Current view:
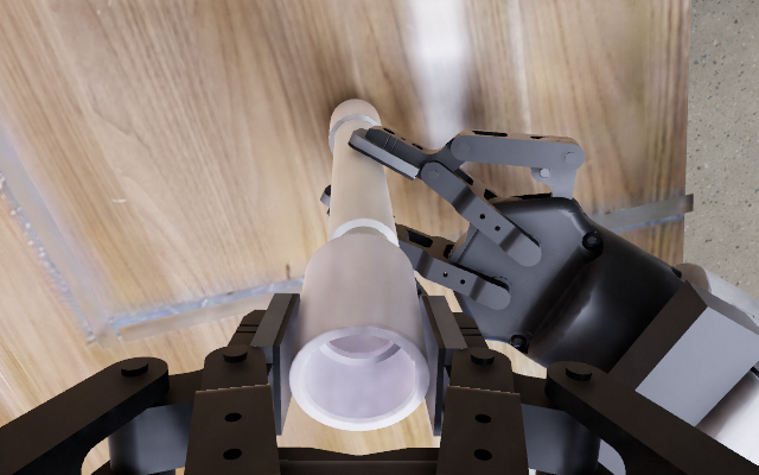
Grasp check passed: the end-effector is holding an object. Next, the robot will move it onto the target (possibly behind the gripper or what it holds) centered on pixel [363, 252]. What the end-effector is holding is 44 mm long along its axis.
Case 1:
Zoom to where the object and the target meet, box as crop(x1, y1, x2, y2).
crop(180, 110, 540, 470)
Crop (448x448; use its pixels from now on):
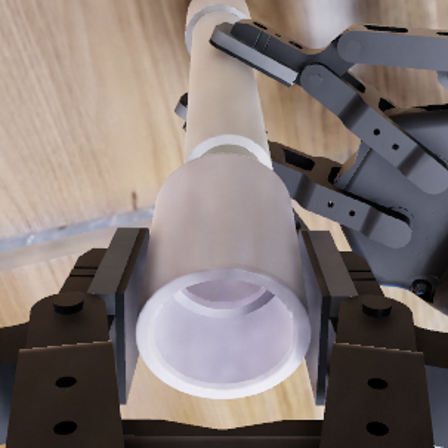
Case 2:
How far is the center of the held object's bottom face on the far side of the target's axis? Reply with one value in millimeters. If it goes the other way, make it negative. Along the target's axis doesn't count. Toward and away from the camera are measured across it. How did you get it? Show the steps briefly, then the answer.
Leading end at [223, 212], target at [228, 176]
Gap along the axis ≈ 33.8 mm
Pushed straight on, it lands at [221, 153]
Its miss has a component of 23.5 px nearer to the camera
Scale that way ≈ 3.04 px/mm
Offset = 23.5 / 3.04 = 7.7 mm
Answer: -7.7
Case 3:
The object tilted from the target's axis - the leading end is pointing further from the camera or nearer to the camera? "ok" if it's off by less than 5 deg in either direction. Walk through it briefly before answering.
If it were straight, the object would be seen about 31° from end-on
It's seen about 33° from end-on
Its back end leans 33 - 31 = 2° further from the camera, so its leading end points nearer to the camera
Answer: ok
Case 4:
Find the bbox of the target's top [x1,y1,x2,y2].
[183, 135, 272, 214]
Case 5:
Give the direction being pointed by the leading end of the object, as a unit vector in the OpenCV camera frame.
[-0.03, -0.48, 0.87]
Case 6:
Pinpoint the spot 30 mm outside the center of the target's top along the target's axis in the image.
[230, 230]
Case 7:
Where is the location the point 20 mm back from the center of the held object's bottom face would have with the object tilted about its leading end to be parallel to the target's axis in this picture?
[225, 258]
